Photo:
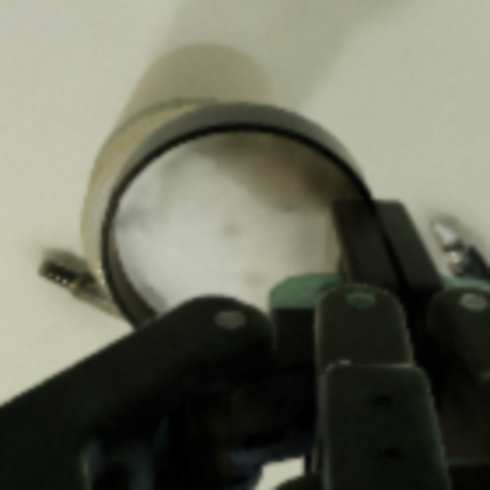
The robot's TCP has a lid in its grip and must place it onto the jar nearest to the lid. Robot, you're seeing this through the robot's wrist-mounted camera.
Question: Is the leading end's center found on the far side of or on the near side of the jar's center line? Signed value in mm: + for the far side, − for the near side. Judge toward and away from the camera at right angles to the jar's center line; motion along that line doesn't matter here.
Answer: -3.2
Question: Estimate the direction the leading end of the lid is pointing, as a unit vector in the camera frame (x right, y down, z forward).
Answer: [0.00, -0.38, 0.93]
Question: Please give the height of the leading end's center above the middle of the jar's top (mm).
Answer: 2.8 mm
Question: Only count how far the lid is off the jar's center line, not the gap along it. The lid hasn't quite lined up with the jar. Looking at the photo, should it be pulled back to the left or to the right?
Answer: It should be pulled back to the left.
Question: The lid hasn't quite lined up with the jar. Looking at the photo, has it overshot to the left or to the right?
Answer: It has overshot to the right.
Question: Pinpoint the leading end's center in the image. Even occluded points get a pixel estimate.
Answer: (241, 226)
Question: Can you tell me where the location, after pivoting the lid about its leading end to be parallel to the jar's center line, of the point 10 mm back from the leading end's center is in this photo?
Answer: (242, 244)
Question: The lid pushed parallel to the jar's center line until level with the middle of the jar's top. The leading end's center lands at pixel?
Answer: (241, 221)
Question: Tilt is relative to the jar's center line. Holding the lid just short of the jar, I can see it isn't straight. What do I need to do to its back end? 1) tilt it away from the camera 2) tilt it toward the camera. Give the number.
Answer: 2
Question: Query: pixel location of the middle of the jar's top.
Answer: (191, 235)
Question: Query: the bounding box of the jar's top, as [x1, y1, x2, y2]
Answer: [81, 127, 302, 334]
